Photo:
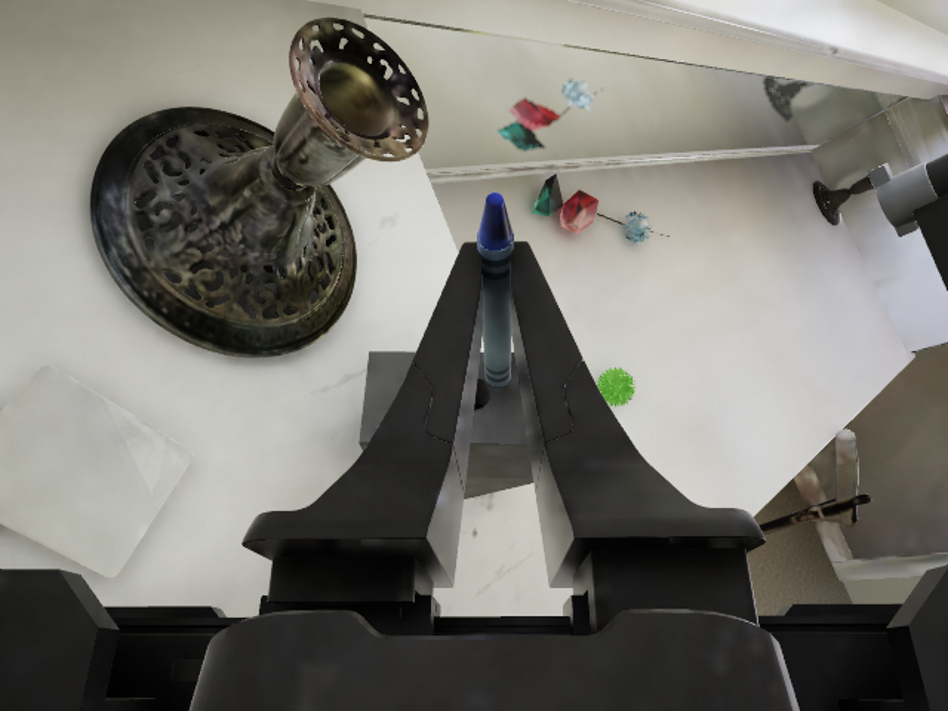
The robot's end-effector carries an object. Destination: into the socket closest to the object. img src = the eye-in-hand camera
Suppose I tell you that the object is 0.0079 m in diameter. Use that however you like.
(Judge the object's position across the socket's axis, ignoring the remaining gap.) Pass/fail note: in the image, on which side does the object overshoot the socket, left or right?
Right
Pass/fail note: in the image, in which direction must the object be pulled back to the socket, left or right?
Left
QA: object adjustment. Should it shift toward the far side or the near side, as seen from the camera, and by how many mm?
Near side, 2.2 mm
